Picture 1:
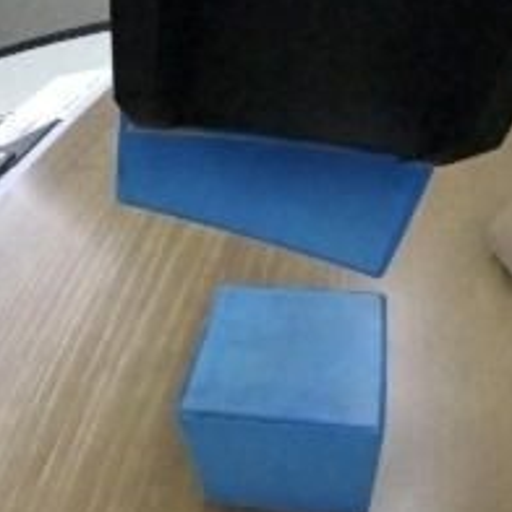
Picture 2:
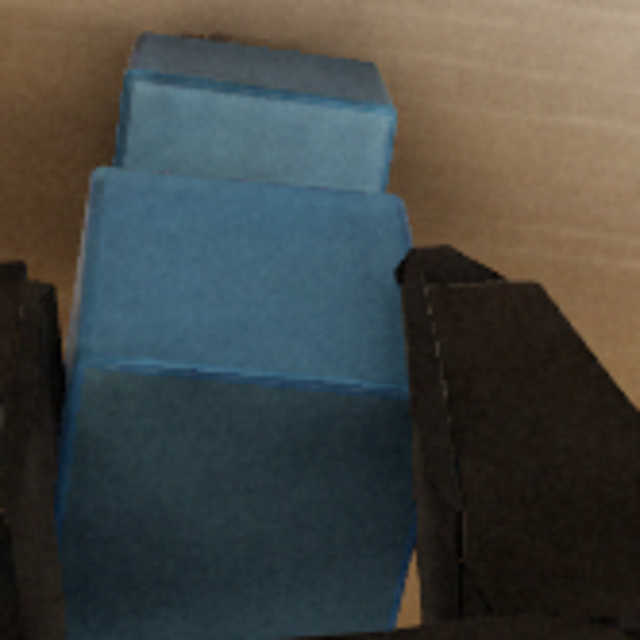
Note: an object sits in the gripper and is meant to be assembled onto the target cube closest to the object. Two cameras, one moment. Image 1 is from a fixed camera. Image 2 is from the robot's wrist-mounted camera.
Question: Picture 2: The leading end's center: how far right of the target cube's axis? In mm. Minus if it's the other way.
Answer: -2
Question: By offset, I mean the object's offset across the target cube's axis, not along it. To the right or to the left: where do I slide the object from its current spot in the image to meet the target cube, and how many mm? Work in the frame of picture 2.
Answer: To the right, 2 mm
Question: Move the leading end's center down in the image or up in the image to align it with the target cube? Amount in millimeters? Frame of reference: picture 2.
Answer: 0 mm
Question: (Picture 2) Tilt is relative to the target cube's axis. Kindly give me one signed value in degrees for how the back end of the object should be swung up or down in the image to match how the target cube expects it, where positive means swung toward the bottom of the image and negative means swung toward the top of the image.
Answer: -19°
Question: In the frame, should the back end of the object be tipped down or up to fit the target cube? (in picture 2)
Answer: up
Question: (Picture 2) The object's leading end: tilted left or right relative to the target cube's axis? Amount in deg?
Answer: Left, 1 degree
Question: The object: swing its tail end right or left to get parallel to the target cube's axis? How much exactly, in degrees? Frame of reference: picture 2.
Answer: Left, 1 degree
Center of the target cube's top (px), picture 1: (289, 345)
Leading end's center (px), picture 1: (267, 176)
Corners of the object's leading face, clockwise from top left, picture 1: (187, 109), (379, 163), (383, 284), (107, 205)
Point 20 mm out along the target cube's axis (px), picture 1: (278, 241)
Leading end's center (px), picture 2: (229, 306)
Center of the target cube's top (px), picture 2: (244, 227)
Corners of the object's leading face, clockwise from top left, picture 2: (90, 157), (409, 193), (358, 445), (56, 414)
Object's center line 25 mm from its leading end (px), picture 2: (233, 493)
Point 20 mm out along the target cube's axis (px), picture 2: (245, 277)
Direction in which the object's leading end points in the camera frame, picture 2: [-0.03, -0.37, 0.93]
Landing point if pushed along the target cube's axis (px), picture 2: (230, 225)
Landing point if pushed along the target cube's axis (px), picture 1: (288, 353)
